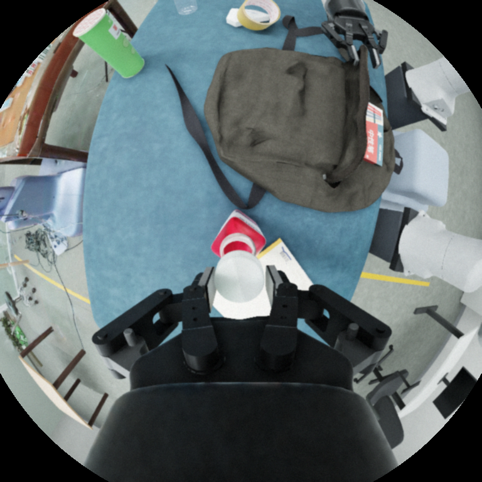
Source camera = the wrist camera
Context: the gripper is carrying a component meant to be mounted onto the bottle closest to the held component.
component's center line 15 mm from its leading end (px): [239, 279]
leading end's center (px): [239, 272]
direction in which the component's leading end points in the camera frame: [0.00, -0.23, 0.97]
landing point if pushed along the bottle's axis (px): [239, 260]
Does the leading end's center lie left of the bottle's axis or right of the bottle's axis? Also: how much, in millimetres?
right, 1.9 mm
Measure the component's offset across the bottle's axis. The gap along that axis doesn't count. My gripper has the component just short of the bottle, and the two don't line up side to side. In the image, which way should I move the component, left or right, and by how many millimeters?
Left, 1.9 mm
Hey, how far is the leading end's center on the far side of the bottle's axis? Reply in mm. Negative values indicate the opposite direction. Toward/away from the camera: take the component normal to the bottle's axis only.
+4.6
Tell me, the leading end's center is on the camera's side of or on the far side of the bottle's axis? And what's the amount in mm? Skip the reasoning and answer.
far side, 4.6 mm
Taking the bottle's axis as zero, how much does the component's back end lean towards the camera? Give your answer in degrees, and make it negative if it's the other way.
0
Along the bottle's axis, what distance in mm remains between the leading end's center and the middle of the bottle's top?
Unclear at this size: probably 18 to 38 mm. A closer look would help.
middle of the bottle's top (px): [237, 256]
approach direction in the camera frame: [-0.01, -0.23, 0.97]
